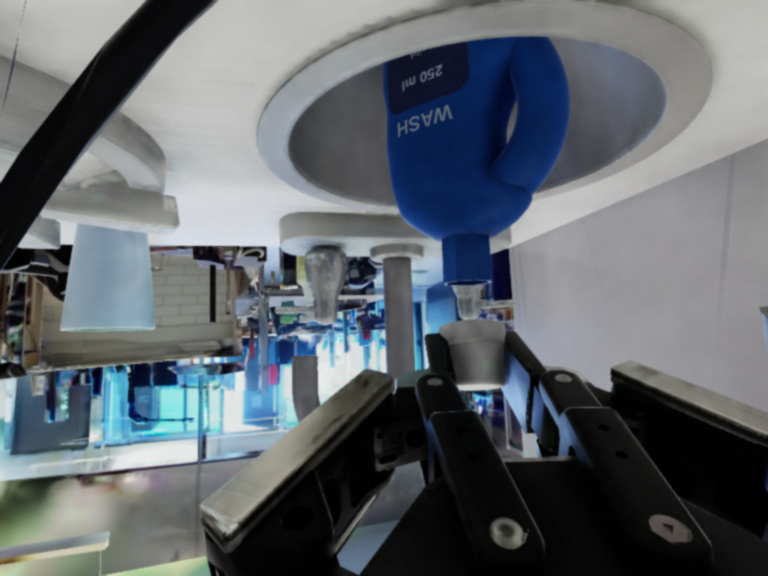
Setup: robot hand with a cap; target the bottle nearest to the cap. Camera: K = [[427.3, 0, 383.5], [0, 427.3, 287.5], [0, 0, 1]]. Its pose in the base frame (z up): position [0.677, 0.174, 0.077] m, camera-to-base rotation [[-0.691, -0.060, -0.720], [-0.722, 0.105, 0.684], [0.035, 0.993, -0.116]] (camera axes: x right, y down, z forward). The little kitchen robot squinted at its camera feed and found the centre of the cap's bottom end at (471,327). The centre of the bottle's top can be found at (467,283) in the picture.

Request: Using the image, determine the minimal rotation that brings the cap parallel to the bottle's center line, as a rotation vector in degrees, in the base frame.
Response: [-8, -10, 0]
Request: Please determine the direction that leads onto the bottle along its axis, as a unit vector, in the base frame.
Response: [0.00, 0.00, -1.00]
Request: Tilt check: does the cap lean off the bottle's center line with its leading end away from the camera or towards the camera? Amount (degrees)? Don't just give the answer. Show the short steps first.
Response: If it were straight, the cap would be seen about 89° from end-on
It's seen about 76° from end-on
Its back end leans 89 - 76 = 13° towards the camera, so its leading end points away from the camera
Final answer: away, 13°
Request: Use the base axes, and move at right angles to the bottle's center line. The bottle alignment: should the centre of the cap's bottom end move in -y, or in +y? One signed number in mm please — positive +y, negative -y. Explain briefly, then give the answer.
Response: Move right ≈ -0.3 mm, along [-0.53, -0.85, 0.00]
Move away from the camera ≈ 5.2 mm, along [-0.85, 0.53, 0.00]
y: -0.3 × -0.85 + 5.2 × 0.53 = 3.0 mm
Final answer: 3.0
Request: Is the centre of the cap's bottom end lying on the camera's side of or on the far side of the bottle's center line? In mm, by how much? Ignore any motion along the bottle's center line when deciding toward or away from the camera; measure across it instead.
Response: Hard to tell from this view: somewhere between 8.0 mm to the camera's side and 7.0 mm to the far side. A closer look or another angle would help.
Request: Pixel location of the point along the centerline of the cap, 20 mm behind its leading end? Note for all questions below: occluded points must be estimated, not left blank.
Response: (475,379)
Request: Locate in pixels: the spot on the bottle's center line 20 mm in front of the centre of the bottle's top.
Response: (470,332)
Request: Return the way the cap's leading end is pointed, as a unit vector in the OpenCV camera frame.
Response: [-0.01, -0.94, 0.33]
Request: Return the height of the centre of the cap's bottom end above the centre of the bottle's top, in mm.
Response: 18.1 mm
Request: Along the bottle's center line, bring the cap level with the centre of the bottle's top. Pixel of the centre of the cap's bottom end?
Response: (468,281)
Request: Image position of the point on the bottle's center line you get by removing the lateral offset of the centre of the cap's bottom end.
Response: (470,327)
